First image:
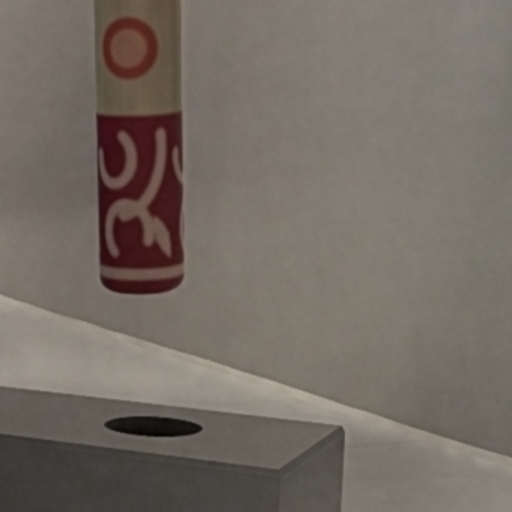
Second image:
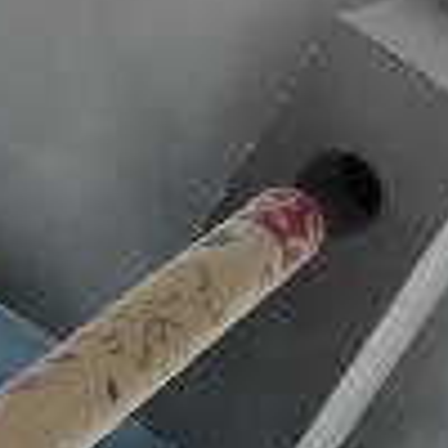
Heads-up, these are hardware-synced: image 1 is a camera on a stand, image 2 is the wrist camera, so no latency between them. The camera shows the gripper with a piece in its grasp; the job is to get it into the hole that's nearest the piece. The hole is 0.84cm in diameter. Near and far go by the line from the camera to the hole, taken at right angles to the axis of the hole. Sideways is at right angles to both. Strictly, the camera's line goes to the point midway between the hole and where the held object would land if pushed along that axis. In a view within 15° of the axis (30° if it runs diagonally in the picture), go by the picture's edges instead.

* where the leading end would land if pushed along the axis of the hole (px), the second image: (324, 205)
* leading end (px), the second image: (288, 223)
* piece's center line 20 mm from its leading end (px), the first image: (138, 58)

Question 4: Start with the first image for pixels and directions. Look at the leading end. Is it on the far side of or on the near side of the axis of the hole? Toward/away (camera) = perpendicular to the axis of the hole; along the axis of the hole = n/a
far side

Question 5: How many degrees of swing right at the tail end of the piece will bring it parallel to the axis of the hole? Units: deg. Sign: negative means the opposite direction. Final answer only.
3

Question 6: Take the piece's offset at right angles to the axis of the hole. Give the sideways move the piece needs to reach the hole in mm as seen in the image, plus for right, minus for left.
+1.4 mm

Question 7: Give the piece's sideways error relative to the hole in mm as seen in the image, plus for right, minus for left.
-1.4 mm
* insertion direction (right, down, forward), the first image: [-0.02, 0.99, 0.14]
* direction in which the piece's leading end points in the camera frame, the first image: [0.04, 0.98, 0.18]
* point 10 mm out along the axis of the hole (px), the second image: (307, 209)
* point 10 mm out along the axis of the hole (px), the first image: (157, 313)
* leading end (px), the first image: (142, 289)
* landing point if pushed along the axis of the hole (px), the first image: (137, 423)
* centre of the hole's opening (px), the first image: (153, 426)
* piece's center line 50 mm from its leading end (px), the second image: (123, 355)

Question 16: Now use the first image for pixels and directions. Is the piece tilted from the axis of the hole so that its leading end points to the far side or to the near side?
far side

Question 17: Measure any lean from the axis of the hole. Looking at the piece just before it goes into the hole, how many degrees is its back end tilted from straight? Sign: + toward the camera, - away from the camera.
+3°
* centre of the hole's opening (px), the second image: (337, 194)

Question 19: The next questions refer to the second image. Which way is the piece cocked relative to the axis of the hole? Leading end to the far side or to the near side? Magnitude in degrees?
0°
